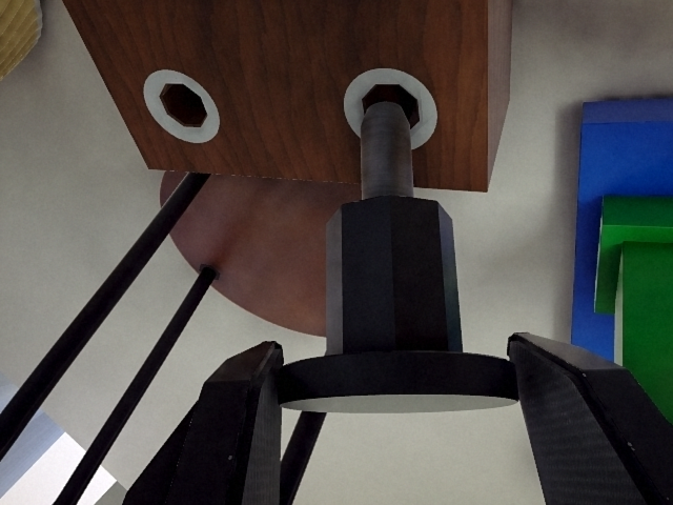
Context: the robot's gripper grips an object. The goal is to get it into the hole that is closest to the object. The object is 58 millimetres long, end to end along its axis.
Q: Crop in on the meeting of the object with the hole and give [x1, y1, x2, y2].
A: [210, 0, 520, 310]
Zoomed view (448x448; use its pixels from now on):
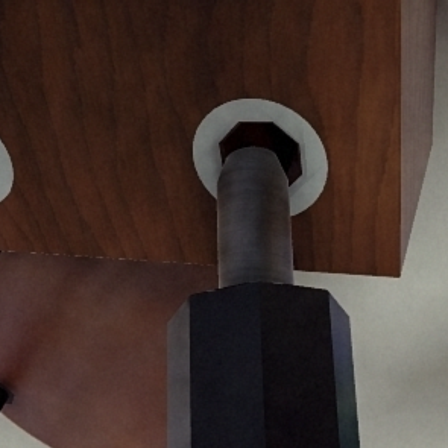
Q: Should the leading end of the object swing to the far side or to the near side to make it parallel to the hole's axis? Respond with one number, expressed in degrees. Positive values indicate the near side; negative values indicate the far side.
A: -17
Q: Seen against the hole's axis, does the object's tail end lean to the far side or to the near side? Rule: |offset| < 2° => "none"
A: Far side
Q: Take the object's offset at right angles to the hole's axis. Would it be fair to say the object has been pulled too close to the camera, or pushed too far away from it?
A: pulled
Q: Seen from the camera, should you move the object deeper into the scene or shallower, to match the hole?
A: Deeper
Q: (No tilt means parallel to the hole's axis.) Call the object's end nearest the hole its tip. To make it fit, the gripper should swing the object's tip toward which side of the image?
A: Right
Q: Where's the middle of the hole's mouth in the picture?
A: [258, 162]
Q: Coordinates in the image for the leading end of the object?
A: [251, 160]
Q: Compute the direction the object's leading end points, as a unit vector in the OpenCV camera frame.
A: [-0.01, -0.94, 0.33]
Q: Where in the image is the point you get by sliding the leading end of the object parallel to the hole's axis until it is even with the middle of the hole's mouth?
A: [255, 151]
